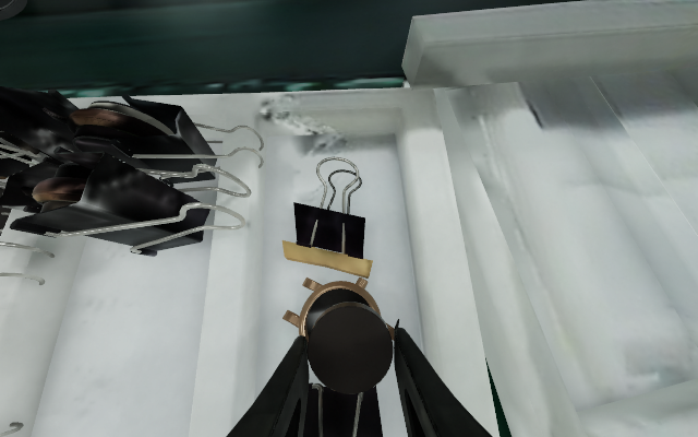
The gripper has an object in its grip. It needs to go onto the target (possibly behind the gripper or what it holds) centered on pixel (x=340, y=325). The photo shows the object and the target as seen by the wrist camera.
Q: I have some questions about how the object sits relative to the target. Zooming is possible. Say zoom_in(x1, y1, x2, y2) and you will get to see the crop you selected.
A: zoom_in(280, 180, 500, 400)
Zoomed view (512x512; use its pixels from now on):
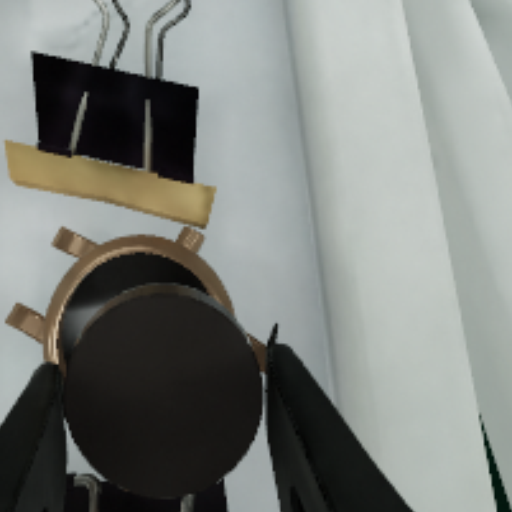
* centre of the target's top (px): x=139, y=339
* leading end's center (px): x=163, y=375
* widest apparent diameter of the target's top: 208 px
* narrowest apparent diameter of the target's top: 189 px
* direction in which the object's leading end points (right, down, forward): [0.01, 0.04, 1.00]
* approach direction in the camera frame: [0.00, 0.29, 0.96]
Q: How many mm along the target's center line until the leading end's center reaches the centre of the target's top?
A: Hard to tell from nearly end-on: about 2 to 15 mm. A look from the side would settle it.
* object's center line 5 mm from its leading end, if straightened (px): x=163, y=382
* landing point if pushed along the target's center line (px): x=162, y=363
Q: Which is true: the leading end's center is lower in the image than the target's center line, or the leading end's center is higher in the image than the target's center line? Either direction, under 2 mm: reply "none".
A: lower
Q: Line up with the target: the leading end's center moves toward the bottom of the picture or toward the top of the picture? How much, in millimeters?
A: up, 4.5 mm
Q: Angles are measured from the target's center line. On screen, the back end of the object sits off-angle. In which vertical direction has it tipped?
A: Down
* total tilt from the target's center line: 14 degrees
